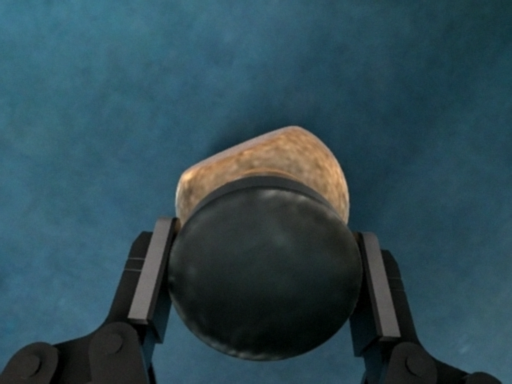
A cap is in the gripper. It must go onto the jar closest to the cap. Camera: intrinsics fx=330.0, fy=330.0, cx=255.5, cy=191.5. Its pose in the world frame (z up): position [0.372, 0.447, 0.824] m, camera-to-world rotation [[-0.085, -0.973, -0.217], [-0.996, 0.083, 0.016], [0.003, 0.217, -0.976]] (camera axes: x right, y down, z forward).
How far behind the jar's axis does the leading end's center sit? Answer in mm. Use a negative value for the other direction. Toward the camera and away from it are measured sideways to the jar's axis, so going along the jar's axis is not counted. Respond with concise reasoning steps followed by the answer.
Leading end at [263, 259], jar at [264, 238]
Gap along the axis ≈ 9.1 mm
Pushed straight on, it lands at [263, 250]
Its miss has a component of 11.5 px away from the viewer
Scale that way ≈ 2.36 px/mm
Offset = 11.5 / 2.36 = 4.9 mm
So: 4.9
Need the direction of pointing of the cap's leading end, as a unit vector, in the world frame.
[0.06, 0.00, -1.00]
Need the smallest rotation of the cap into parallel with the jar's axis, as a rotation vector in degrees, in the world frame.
[0, 3, 0]
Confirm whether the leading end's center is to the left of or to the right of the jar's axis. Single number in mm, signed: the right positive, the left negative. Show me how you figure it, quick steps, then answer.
Leading end at [263, 259], jar at [264, 238]
Gap along the axis ≈ 9.1 mm
Pushed straight on, it lands at [263, 250]
Its miss has a component of 2.4 px to the left
Scale that way ≈ 2.5 px/mm
Offset = 2.4 / 2.5 = 1.0 mm
So: -1.0
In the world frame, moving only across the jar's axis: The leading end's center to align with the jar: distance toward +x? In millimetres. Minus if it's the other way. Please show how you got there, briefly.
Move to the right ≈ 1.0 mm, along [-0.01, -1.00, 0.00]
Move away from the viewer ≈ -4.9 mm, along [-1.00, 0.01, 0.00]
x: 1.0 × -0.01 + -4.9 × -1.0 = 4.9 mm
So: 4.9
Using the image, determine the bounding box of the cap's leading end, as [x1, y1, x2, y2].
[177, 175, 349, 332]
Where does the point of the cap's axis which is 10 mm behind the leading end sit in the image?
[264, 273]
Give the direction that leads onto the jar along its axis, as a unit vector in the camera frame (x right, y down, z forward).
[0.00, -0.22, 0.98]
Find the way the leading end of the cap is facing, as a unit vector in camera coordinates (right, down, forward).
[0.00, -0.27, 0.96]
